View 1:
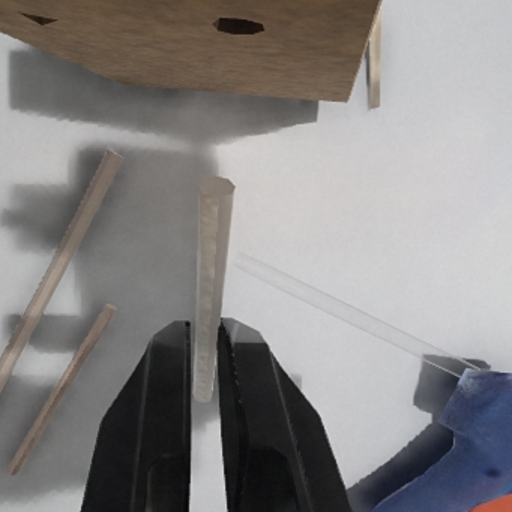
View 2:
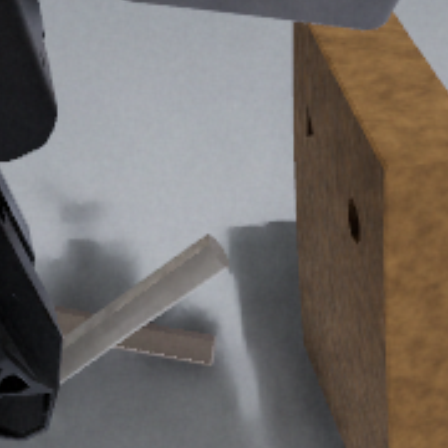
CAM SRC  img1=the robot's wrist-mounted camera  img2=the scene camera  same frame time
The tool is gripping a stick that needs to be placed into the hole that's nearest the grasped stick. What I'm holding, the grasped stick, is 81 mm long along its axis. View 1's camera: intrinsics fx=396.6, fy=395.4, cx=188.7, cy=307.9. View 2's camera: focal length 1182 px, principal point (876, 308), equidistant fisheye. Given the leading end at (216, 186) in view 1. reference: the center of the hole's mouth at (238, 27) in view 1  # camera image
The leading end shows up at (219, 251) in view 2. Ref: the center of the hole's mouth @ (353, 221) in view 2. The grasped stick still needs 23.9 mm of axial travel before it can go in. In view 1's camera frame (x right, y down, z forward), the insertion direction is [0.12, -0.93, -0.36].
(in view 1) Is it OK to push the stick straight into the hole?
Not yet. Swing the stick's back end 3.2° to the left and 29.4° toward the viewer, pivoting on its leading end. Shift the stick 1.6 mm toward the viewer. Then guide it straight in.
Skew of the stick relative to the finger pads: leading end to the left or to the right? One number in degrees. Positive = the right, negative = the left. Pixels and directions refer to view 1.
-1.4
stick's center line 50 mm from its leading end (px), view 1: (205, 343)
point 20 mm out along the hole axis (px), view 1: (219, 163)
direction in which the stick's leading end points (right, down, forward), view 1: [0.01, -0.64, -0.77]
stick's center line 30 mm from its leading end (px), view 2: (82, 345)
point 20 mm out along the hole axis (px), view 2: (241, 240)
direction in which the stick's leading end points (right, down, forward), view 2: [0.83, -0.51, 0.21]
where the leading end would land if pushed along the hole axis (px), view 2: (353, 228)
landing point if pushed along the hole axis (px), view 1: (238, 30)
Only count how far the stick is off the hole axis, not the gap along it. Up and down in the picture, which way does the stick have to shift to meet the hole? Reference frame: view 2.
Up
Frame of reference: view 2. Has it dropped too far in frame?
Yes
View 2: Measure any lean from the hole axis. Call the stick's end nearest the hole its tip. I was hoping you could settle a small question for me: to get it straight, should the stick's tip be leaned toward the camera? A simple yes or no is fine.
No
